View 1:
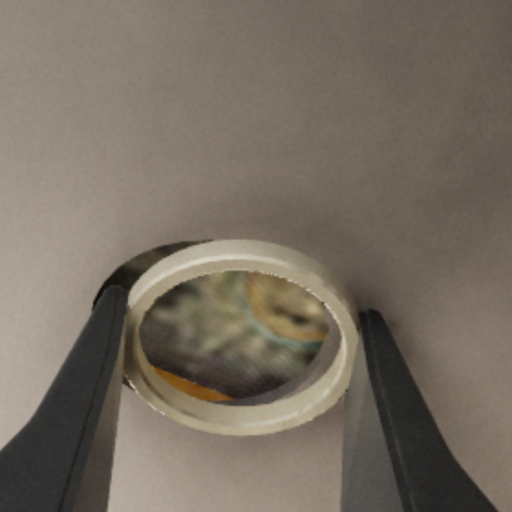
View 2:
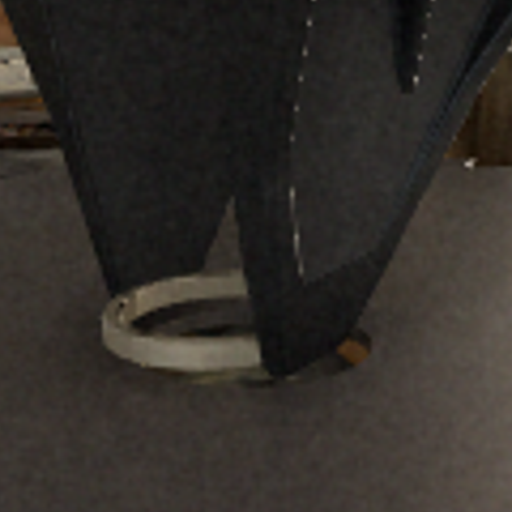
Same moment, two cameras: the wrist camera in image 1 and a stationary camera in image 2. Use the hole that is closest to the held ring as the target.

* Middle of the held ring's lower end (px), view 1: (240, 333)
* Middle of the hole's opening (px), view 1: (209, 331)
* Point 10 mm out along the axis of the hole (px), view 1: (204, 390)
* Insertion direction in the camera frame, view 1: [0.03, -0.57, 0.82]
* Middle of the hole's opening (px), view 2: (252, 344)
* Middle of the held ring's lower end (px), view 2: (221, 327)
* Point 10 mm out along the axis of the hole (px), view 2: (251, 268)
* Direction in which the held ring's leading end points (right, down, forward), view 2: [-0.01, 0.90, 0.43]
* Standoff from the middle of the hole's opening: 1.7 mm
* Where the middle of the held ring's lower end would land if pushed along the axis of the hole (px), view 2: (221, 340)
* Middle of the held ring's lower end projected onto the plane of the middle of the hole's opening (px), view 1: (240, 323)

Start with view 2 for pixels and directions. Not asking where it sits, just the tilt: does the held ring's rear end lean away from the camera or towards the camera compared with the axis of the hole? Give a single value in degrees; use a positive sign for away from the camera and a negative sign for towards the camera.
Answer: -1

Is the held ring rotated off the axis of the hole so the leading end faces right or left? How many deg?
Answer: Right, 2°

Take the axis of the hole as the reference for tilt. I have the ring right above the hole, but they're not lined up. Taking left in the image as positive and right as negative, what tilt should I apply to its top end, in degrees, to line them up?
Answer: -2°

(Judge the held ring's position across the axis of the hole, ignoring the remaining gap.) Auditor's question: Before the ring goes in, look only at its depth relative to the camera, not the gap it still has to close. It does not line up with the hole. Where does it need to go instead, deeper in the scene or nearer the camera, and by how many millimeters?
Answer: Nearer the camera, 1.8 mm

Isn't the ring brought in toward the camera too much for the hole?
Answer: No

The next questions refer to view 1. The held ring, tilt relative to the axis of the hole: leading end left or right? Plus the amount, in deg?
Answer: Left, 1°
